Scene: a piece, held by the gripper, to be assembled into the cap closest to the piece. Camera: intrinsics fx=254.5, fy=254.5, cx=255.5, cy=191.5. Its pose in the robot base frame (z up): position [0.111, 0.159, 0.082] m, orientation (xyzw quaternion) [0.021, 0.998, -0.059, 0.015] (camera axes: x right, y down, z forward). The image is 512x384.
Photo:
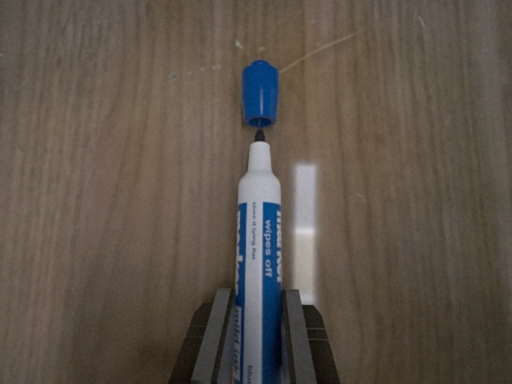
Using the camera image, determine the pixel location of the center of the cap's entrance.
(259, 122)
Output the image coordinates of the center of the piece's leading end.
(258, 128)
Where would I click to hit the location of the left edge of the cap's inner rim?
(248, 122)
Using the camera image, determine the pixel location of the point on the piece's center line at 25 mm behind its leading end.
(258, 180)
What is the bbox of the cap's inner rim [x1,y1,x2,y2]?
[248, 117, 271, 126]
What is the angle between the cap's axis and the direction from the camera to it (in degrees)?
68
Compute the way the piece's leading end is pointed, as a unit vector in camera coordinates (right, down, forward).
[0.01, -0.97, 0.24]
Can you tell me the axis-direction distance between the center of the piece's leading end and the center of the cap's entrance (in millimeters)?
4
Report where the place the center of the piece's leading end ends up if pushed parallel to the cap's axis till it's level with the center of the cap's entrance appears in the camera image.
(258, 120)
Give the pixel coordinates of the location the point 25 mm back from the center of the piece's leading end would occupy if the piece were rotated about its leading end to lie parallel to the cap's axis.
(258, 182)
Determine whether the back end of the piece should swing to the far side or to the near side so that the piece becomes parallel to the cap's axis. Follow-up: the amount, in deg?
7° to the far side
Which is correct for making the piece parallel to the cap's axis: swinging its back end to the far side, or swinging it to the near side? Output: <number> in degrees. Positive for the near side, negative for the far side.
-7
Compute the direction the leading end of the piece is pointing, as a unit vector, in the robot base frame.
[-0.05, -0.99, -0.12]
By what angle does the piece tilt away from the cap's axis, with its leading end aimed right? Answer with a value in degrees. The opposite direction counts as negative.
0
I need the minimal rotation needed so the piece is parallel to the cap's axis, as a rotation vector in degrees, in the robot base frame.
[-7, 0, 0]
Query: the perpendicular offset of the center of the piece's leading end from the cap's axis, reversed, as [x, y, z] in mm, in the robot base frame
[-0.4, 0.0, -1.8]
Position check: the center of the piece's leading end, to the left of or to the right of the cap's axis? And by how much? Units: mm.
0 mm
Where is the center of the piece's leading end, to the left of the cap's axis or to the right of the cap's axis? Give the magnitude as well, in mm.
0 mm
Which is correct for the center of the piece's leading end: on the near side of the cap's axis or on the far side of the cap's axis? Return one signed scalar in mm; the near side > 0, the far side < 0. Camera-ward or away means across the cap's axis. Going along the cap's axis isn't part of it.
2
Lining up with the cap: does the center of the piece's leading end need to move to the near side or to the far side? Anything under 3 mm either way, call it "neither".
neither
